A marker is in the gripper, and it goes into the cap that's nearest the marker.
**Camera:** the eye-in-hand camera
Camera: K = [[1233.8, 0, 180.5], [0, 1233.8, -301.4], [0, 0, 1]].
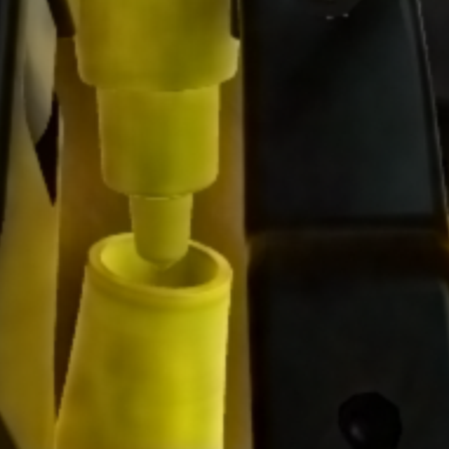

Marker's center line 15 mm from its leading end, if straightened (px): [180, 118]

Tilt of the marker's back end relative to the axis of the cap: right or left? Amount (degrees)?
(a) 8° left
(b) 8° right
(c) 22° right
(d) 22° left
a
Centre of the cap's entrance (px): [160, 261]
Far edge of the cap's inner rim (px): [162, 238]

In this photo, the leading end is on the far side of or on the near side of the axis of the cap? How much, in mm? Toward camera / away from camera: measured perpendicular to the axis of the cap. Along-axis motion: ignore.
8.5 mm to the near side
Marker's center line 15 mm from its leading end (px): [159, 115]
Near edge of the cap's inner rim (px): [156, 287]
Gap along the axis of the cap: 2.5 mm
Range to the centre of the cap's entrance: 14.2 cm
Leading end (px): [162, 271]
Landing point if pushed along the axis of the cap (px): [159, 297]
